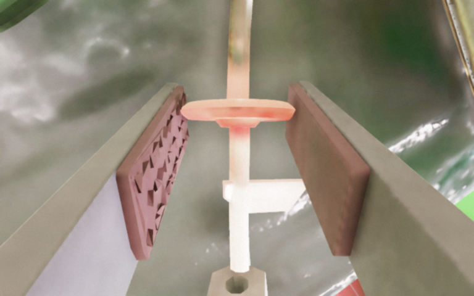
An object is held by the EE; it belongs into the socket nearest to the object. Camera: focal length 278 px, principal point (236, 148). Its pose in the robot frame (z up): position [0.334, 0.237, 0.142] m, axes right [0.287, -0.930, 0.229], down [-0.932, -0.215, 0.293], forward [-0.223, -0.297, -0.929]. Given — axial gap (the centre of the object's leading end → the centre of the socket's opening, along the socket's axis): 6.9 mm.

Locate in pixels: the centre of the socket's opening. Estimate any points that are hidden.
(236, 284)

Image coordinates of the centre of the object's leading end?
(239, 268)

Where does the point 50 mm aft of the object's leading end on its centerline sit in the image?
(240, 123)

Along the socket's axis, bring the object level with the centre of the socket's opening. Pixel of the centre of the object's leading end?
(241, 283)

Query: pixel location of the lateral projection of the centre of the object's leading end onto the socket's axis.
(234, 269)

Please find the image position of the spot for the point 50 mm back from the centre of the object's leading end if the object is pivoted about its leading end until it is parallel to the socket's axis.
(220, 129)

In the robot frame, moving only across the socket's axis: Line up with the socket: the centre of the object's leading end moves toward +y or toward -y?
+y

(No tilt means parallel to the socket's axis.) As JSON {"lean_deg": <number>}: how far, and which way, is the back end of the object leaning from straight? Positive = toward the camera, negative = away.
{"lean_deg": -14.7}

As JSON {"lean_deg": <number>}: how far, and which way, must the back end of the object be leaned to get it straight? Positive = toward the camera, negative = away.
{"lean_deg": 14.7}

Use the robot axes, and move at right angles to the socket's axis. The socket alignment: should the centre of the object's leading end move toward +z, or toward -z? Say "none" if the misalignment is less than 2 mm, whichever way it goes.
none

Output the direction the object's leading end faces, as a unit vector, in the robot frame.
[-0.95, -0.23, 0.23]

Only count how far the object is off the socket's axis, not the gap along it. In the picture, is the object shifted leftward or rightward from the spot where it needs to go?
It's shifted rightward.

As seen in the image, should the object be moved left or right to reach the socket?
Left

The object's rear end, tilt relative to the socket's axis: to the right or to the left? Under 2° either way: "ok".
right

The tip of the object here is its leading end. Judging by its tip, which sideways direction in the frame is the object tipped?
Left
